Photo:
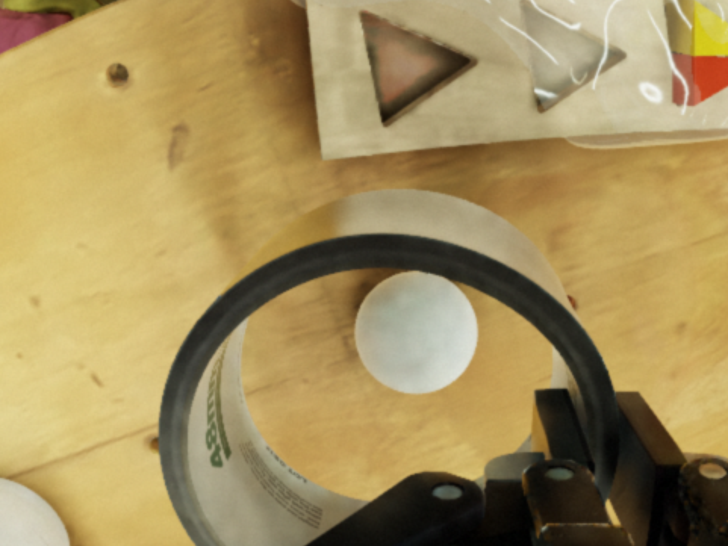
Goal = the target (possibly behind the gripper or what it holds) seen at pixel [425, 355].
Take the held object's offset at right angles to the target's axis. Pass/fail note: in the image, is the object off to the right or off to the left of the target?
Off to the left
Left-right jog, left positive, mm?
-9.5 mm
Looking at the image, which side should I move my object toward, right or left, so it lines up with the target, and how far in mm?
Right, 9.5 mm
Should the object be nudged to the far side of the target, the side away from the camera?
Yes
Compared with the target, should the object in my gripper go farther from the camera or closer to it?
It should go farther from the camera.
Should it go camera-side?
No.
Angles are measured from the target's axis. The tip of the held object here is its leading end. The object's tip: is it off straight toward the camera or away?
Away, by 5.5°.
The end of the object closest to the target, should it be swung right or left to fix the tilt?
It should be swung left.
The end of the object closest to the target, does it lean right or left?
It leans right.
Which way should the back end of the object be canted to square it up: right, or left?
It should be canted right.
